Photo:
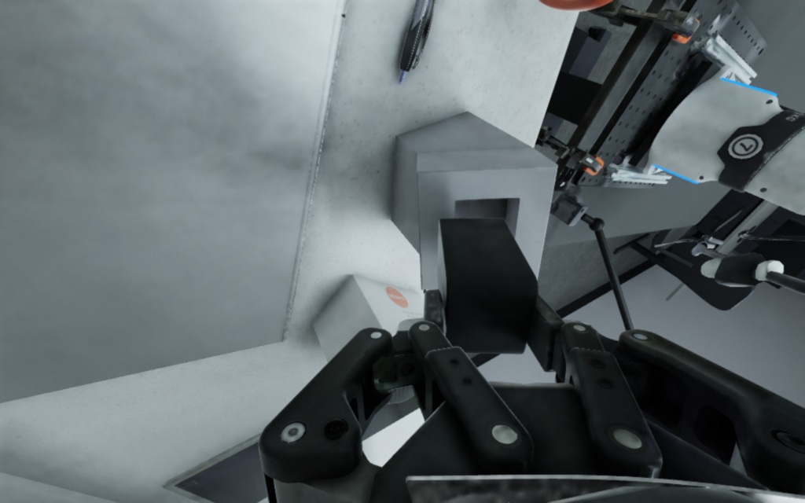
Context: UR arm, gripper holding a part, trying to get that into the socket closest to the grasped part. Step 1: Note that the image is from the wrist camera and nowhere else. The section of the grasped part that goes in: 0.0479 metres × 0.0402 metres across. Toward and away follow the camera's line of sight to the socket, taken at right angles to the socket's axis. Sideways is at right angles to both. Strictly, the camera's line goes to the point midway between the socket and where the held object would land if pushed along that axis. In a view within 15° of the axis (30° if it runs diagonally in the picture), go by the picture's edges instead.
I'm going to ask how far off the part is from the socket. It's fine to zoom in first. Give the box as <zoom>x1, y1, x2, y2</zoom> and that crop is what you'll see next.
<zoom>370, 150, 590, 370</zoom>
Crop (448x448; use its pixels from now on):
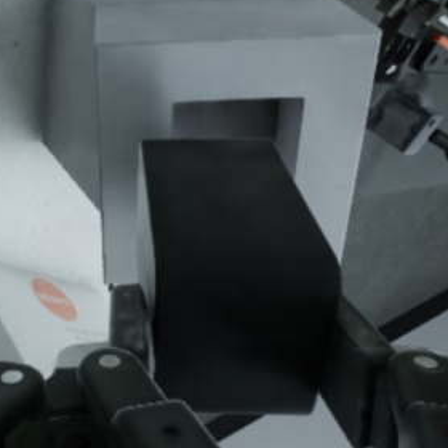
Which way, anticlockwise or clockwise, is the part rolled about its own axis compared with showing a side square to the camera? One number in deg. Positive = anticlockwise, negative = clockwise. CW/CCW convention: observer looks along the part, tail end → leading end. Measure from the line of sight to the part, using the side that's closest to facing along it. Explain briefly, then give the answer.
Across its leading end, its midline runs from [137, 196] to [259, 196]
Square to the camera, that would run from [139, 211] to [258, 181]
So it's rolled about 16° clockwise
=> -16
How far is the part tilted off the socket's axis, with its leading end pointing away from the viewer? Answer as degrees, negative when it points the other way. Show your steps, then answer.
If it were straight, the part would be seen about 30° from end-on
It's seen about 30° from end-on
Its tail end leans 30 - 30 = 0°
=> 0
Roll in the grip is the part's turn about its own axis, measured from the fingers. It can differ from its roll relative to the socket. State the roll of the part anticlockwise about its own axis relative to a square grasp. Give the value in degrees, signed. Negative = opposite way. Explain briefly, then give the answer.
Across its leading end, its midline runs from [137, 196] to [259, 196]
Square in the fingers, that would run from [137, 196] to [259, 196]
So it's rolled about 0°
=> 0
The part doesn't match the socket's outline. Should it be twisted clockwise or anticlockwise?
anticlockwise
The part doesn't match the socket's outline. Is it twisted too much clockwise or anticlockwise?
clockwise
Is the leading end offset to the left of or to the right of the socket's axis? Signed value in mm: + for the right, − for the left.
-14.2
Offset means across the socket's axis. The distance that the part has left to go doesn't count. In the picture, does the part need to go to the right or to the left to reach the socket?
It needs to go to the right.
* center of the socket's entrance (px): [233, 168]
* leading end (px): [197, 196]
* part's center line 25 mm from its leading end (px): [208, 237]
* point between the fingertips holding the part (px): [221, 318]
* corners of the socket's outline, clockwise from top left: [172, 101], [305, 96], [288, 228], [169, 231]
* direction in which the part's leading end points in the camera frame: [0.05, -0.50, 0.86]
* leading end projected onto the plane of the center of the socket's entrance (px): [191, 170]
